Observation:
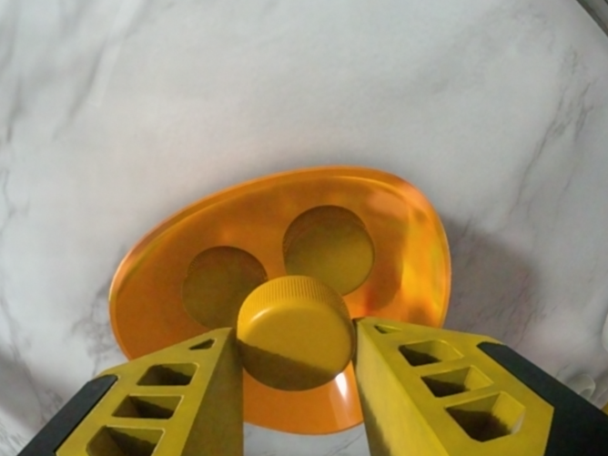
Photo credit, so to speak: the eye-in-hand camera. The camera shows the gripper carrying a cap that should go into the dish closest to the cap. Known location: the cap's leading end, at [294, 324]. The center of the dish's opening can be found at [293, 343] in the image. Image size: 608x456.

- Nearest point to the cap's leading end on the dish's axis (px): [295, 357]
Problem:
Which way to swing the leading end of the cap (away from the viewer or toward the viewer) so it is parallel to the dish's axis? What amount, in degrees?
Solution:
Toward, 6 deg
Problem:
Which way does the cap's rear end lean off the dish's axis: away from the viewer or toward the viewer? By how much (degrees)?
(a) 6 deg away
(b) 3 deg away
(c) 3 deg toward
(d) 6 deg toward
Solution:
d
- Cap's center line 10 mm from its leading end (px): [296, 347]
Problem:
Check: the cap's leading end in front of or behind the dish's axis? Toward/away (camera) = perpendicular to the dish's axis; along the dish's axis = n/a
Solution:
In front
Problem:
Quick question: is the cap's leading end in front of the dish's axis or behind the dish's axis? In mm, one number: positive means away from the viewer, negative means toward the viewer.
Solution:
-13.0
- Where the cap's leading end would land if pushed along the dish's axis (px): [292, 310]
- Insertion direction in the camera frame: [-0.06, -0.47, 0.88]
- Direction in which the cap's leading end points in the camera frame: [-0.06, -0.38, 0.92]
